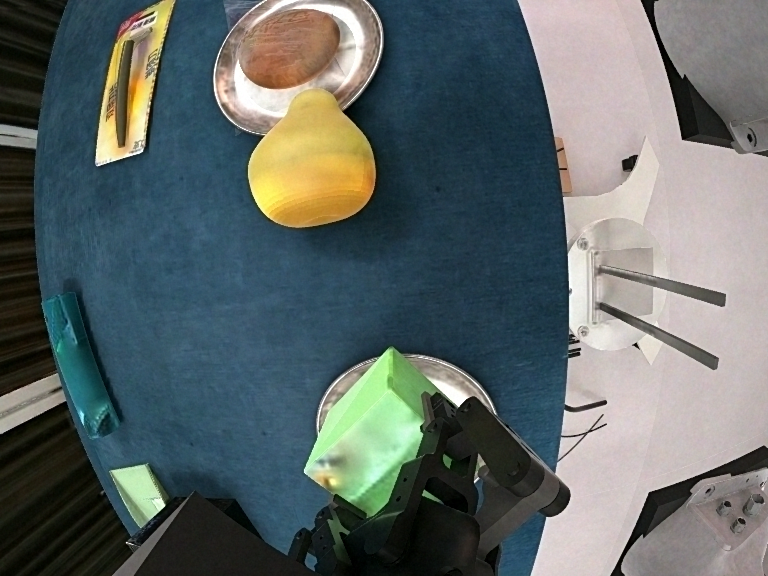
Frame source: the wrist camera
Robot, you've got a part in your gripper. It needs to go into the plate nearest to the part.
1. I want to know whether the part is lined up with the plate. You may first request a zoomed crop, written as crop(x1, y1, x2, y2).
crop(210, 166, 620, 576)
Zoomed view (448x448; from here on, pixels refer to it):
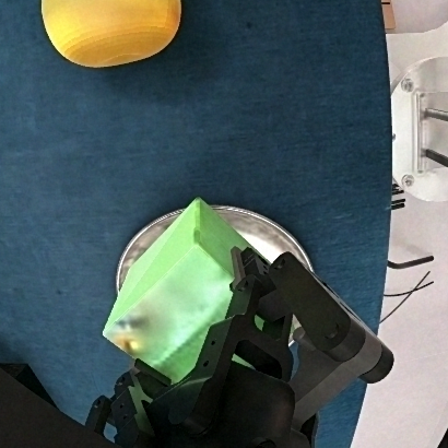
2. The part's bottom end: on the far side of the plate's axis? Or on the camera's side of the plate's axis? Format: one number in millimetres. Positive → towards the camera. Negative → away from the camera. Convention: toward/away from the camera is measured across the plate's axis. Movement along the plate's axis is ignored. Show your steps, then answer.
Leading end at (201, 268), plate at (214, 300)
Gap along the axis ≈ 7.0 mm
Pushed straight in, it lands at (202, 262)
Its miss has a component of 34.6 px towards the camera
Scale that way ≈ 1.26 px/mm
Offset = 34.6 / 1.26 = 27.5 mm
Answer: 27.5
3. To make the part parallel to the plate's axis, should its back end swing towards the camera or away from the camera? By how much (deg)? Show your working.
Leading end at (201, 268)
50 mm back along its center line: (203, 313)
If it were straight, that would be at (190, 314)
The difference has a component of 2.1 px towards the camera
At about 1.51 px/mm, that's 2.1 / 1.51 = 1.4 mm
Its back end leans asin(1.4 / 50) = 2° that way, so its leading end points away from the camera
Answer: away, 2 deg
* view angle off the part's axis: 29 deg
